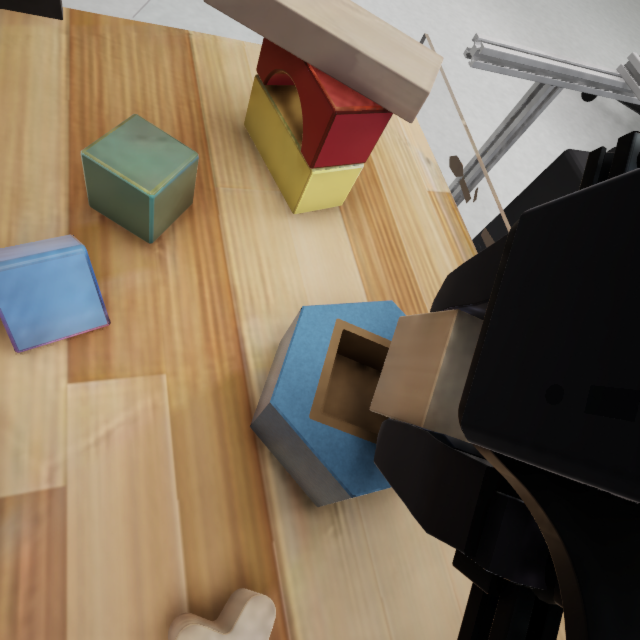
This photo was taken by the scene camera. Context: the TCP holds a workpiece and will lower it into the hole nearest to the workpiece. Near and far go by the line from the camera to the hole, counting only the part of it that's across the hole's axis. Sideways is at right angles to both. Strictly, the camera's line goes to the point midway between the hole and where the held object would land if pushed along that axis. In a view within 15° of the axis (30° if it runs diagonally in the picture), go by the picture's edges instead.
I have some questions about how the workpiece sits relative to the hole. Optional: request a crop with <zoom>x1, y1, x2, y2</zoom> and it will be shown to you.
<zoom>280, 260, 510, 490</zoom>
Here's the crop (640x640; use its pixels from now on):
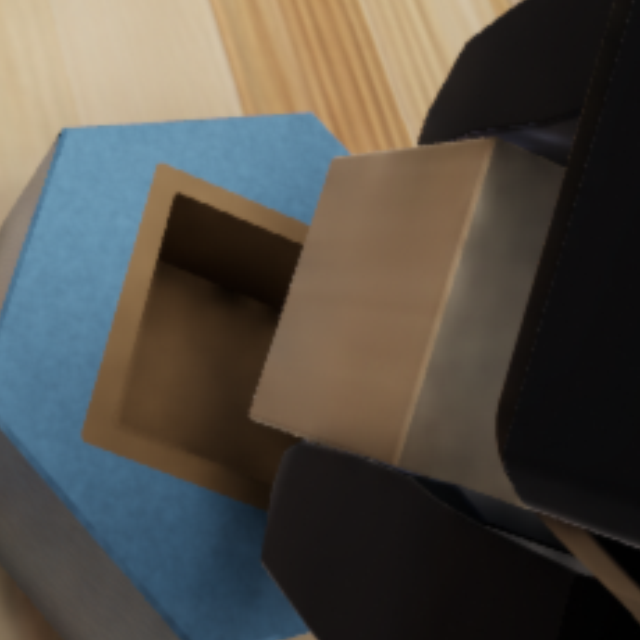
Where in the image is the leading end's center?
(403, 329)
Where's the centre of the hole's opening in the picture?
(265, 348)
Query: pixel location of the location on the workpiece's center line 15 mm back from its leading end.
(485, 340)
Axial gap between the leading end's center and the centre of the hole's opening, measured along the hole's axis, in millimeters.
17 mm
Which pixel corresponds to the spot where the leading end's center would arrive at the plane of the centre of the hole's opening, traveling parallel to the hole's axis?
(329, 376)
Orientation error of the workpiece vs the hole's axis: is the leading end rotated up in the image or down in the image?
up
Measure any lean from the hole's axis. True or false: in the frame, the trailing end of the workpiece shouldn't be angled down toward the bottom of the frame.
True
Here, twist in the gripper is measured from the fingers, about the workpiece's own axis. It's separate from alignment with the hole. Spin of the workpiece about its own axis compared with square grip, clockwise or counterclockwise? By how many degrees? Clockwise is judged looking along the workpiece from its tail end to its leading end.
0 deg
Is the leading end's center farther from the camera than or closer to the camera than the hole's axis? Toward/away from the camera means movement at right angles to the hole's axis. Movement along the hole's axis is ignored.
farther
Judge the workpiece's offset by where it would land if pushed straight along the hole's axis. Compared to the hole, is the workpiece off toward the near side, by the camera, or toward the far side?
Toward the far side, 5 mm.
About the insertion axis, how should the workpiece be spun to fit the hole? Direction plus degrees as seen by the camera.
CW 3°
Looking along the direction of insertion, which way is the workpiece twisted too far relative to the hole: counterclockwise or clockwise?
counterclockwise
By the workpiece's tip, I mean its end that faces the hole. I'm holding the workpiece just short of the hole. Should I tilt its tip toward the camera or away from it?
Toward the camera.
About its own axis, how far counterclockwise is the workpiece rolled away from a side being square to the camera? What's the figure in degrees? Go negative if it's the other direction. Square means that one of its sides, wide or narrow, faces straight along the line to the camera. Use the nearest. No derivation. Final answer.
-12
